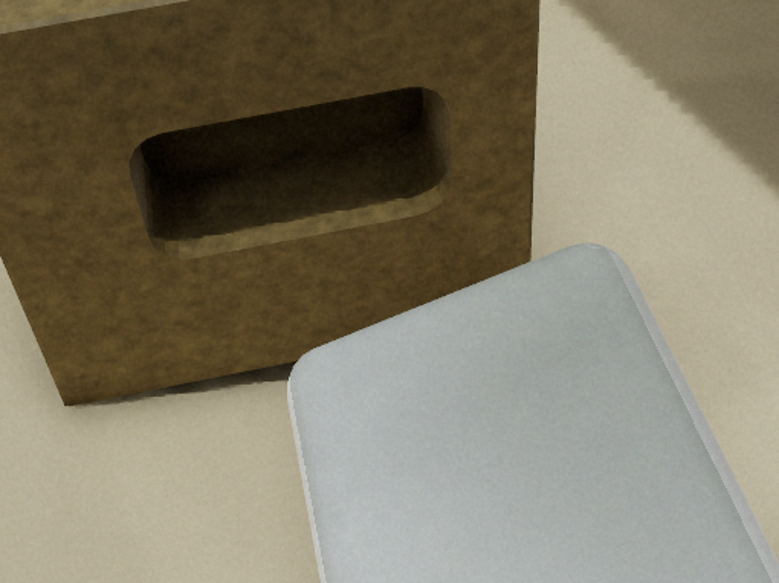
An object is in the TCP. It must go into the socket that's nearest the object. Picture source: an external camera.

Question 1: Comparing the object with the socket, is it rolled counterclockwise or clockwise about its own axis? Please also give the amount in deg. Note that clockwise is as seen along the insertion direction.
17° counterclockwise
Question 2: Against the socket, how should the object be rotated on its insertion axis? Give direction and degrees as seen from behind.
Clockwise 17°
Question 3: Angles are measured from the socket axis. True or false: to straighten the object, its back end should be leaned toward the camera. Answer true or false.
true
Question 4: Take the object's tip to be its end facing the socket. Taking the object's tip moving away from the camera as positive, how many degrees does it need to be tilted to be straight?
4°
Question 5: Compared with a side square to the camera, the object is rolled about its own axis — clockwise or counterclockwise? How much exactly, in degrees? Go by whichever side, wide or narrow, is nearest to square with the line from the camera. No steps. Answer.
7° counterclockwise
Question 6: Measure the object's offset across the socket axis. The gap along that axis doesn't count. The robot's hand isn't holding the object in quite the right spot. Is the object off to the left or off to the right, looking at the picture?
It's off to the right.
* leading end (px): [458, 327]
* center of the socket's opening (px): [296, 176]
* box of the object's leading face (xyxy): [296, 233, 617, 410]
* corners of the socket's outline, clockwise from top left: [119, 140], [448, 79], [452, 208], [156, 265]
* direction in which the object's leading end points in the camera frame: [-0.18, -0.68, 0.71]
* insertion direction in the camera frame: [-0.17, -0.63, 0.75]
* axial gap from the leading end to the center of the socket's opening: 32 mm
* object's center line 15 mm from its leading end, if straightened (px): [496, 435]
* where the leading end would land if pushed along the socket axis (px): [398, 153]
